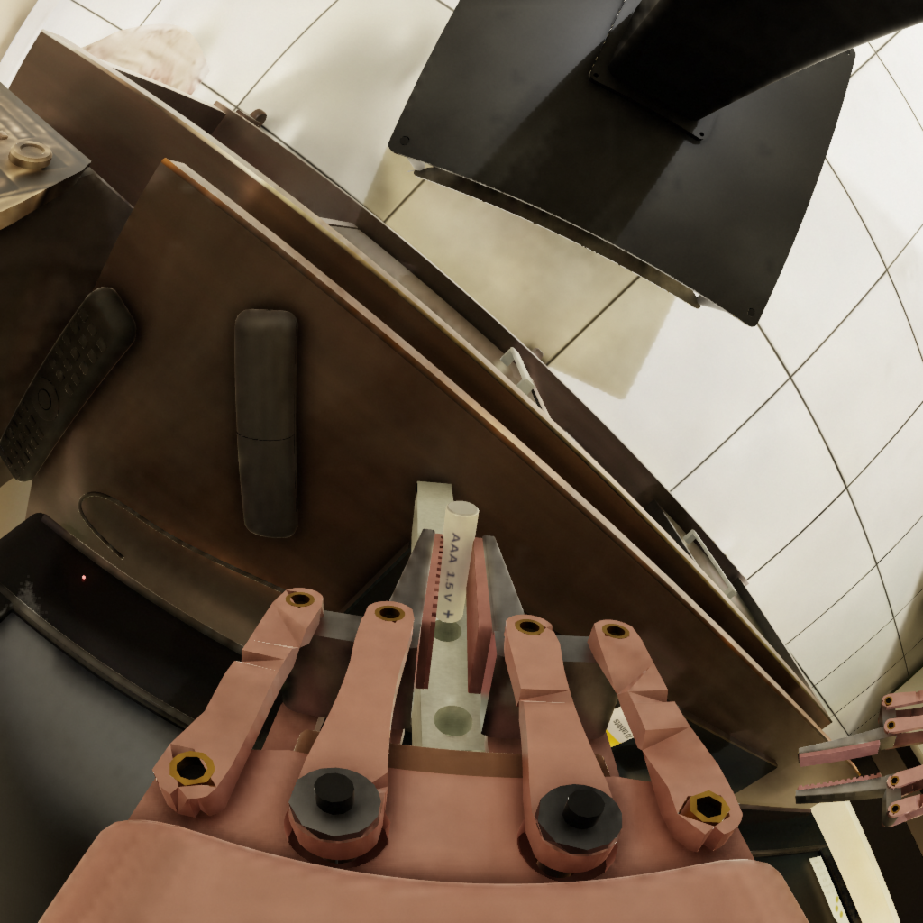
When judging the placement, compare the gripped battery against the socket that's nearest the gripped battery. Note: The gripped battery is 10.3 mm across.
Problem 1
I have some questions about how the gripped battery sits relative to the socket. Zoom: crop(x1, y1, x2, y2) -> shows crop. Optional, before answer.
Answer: crop(370, 500, 550, 680)
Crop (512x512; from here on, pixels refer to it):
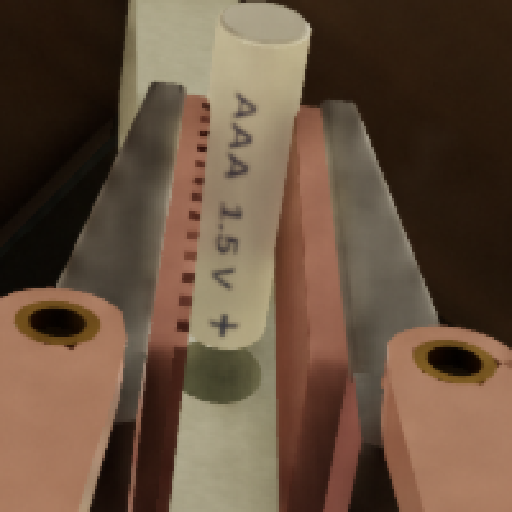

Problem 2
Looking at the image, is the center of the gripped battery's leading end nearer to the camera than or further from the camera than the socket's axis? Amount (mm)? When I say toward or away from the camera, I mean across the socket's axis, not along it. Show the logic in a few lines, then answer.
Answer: Leading end at x=222, y=332, socket at x=216, y=370
Gap along the axis ≈ 8.4 mm
Pushed straight in, it lands at x=214, y=378
Its miss has a component of 8.0 px nearer to the camera
Scale that way ≈ 5.31 px/mm
Offset = 8.0 / 5.31 = 1.5 mm
So: 1.5 mm nearer

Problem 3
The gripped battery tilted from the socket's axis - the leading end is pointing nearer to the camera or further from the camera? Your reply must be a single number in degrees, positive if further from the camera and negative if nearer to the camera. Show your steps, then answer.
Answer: Leading end at x=222, y=332
30 mm back along its center line: x=249, y=130
If it were straight, that would be at x=254, y=139
The difference has a component of 8.8 px further from the camera
At about 4.94 px/mm, that's 8.8 / 4.94 = 1.8 mm
Its rear end leans asin(1.8 / 30) = 3° that way, so its leading end points nearer to the camera
So: -3

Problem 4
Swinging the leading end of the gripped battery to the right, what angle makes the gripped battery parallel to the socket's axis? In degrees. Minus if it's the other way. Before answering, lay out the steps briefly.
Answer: Leading end at x=222, y=332
30 mm back along its center line: x=249, y=130
If it were straight, that would be at x=254, y=139
The difference has a component of 5.8 px to the left
At about 8.77 px/mm, that's 5.8 / 8.77 = 0.7 mm
Its rear end leans asin(0.7 / 30) = 1° that way, so its leading end points to the right
So: -1
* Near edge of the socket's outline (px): x=210, y=403
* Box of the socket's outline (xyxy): [170, 339, 262, 403]
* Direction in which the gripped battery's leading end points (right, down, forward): [-0.12, 0.93, 0.35]
